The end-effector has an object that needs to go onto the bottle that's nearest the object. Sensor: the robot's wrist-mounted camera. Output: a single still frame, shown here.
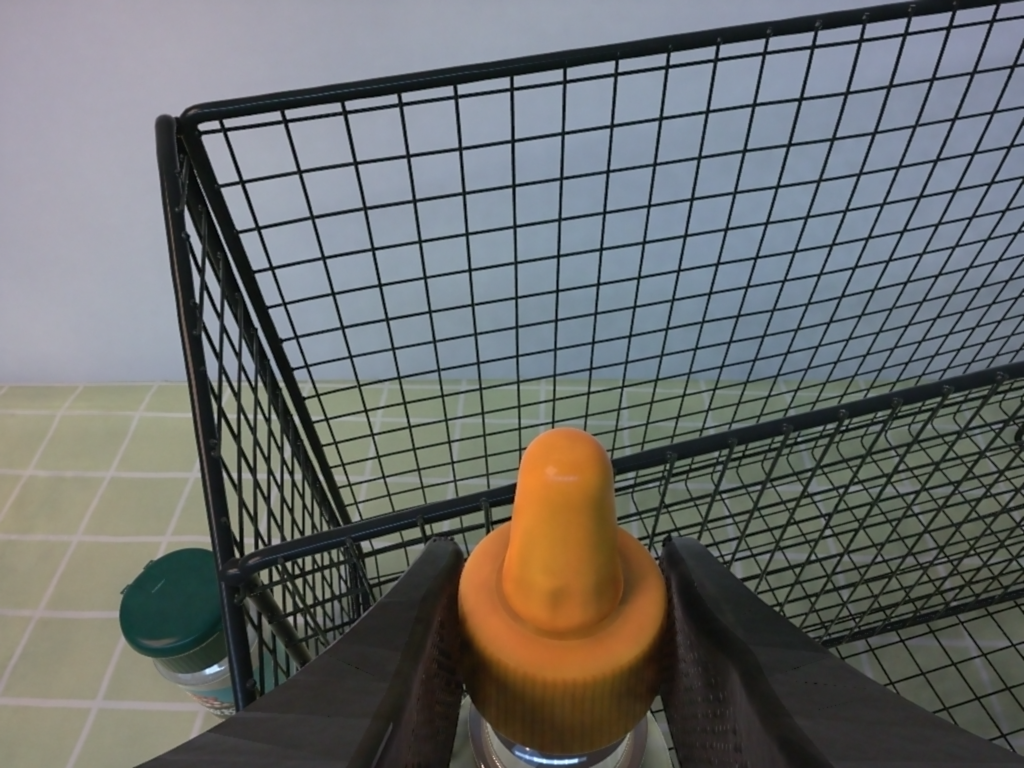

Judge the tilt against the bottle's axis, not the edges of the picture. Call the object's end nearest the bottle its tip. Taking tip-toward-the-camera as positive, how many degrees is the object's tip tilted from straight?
13 degrees

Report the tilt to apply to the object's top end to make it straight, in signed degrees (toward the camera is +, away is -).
+13°

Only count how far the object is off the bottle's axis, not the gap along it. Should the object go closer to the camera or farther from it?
Closer

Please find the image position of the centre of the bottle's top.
(558, 710)

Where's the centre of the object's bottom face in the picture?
(559, 656)

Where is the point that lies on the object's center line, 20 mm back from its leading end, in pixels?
(562, 574)

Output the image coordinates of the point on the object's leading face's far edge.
(564, 577)

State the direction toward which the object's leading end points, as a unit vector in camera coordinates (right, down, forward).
[0.02, 0.82, 0.58]

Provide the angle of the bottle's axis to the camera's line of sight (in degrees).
16

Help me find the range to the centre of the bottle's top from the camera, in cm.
13.4 cm

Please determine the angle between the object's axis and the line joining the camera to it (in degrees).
33

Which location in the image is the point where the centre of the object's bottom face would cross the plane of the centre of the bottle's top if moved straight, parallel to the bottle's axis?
(557, 694)

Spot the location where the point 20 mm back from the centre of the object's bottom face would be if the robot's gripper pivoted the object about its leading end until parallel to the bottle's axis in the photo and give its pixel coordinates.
(562, 603)
